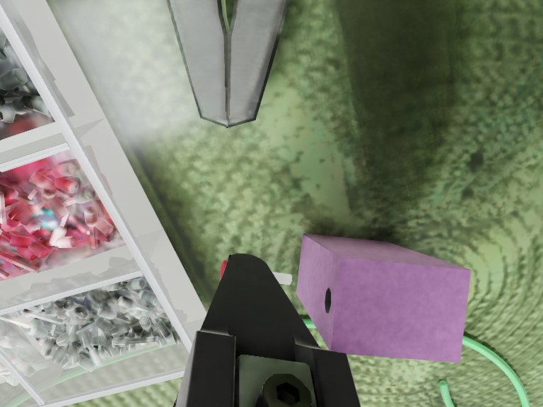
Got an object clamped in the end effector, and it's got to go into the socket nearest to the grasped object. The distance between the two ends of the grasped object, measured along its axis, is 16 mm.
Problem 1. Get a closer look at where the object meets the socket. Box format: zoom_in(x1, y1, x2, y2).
zoom_in(180, 210, 340, 370)
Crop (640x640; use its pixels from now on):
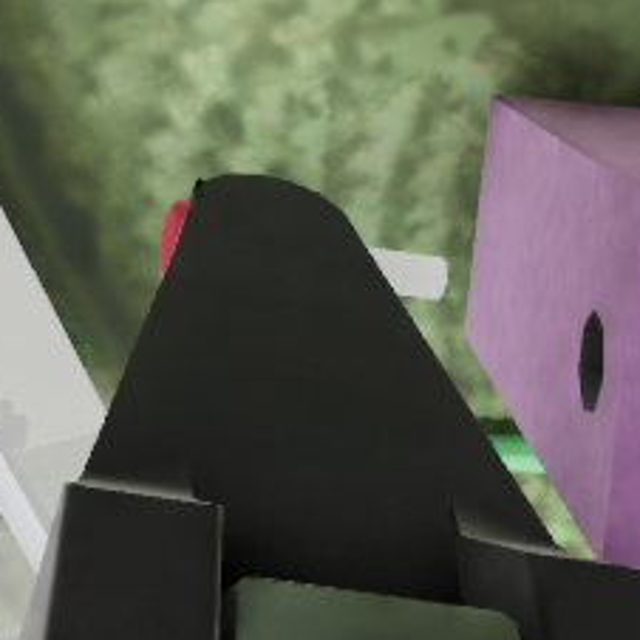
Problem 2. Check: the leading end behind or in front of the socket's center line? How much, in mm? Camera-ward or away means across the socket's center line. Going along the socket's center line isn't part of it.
behind, 2.1 mm
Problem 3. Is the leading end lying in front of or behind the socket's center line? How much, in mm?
behind, 2.1 mm
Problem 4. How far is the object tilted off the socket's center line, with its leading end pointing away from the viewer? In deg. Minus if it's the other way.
12
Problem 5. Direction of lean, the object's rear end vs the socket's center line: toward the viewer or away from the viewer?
toward
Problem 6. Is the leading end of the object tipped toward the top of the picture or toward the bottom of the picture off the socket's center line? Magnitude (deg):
down, 3 degrees
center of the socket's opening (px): (591, 362)
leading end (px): (441, 281)
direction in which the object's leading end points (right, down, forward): [0.94, 0.19, 0.28]
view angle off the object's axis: 70 degrees
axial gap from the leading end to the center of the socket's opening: 8.1 mm
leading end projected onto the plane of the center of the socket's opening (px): (585, 294)
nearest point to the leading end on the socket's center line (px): (442, 349)
